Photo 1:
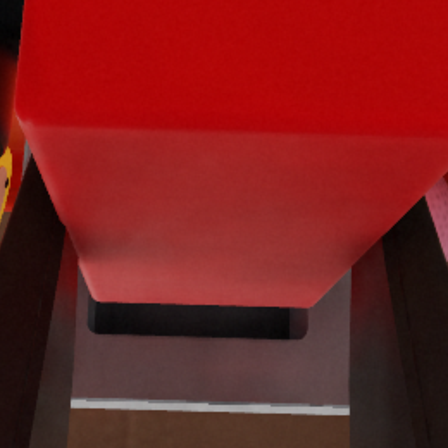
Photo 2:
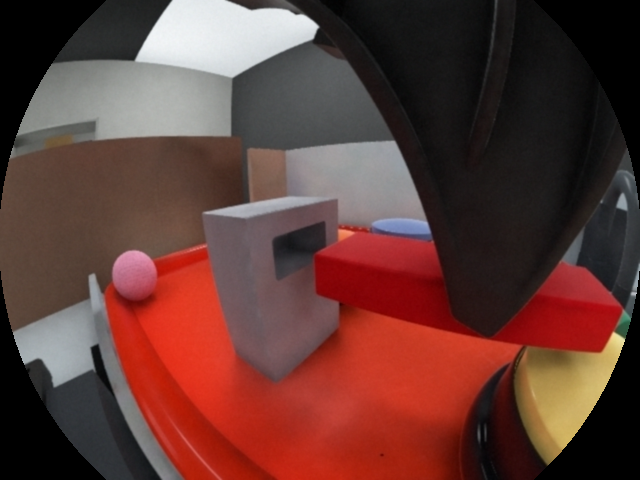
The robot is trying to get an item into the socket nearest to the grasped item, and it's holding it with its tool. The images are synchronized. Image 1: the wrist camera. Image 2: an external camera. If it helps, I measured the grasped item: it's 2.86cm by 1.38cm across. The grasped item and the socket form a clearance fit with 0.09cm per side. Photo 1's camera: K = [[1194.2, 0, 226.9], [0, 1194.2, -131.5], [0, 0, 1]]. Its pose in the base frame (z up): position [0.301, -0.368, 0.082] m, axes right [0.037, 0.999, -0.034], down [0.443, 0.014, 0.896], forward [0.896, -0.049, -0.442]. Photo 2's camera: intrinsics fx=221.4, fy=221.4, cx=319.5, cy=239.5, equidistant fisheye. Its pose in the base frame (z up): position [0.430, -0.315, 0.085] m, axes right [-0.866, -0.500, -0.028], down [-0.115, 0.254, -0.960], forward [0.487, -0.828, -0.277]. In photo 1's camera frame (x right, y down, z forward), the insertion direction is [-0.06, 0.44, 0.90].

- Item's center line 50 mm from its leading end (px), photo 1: (224, 162)
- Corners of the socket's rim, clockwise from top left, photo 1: (94, 216), (307, 223), (307, 340), (86, 333)
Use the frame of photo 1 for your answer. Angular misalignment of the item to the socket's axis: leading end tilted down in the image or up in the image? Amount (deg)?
Down, 0.2 deg
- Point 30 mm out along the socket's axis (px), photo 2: (379, 263)
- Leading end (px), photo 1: (205, 249)
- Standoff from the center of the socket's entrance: 15 mm
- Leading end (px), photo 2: (337, 259)
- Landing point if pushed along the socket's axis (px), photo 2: (303, 252)
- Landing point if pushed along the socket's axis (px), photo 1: (200, 265)
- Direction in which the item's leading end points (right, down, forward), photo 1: [-0.05, 0.44, 0.90]
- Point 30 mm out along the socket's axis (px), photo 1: (209, 243)
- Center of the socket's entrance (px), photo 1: (199, 277)
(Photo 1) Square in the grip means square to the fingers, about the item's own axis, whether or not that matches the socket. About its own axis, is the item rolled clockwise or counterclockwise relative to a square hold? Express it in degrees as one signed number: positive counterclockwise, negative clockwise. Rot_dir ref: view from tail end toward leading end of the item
-0.3
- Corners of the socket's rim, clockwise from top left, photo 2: (271, 238), (325, 220), (326, 255), (276, 282)
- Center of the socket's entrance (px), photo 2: (303, 248)
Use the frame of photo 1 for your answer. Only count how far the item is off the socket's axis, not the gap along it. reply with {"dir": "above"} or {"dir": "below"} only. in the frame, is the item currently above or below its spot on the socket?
{"dir": "above"}
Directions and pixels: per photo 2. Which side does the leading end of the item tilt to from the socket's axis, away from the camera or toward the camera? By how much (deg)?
Toward, 0.6 deg
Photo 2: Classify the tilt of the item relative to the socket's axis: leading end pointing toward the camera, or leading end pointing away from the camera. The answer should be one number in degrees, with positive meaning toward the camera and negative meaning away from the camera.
0.6
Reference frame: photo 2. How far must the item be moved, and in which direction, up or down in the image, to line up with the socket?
1 mm up
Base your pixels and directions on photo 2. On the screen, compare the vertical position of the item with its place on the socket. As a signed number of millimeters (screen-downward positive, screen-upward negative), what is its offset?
+1 mm
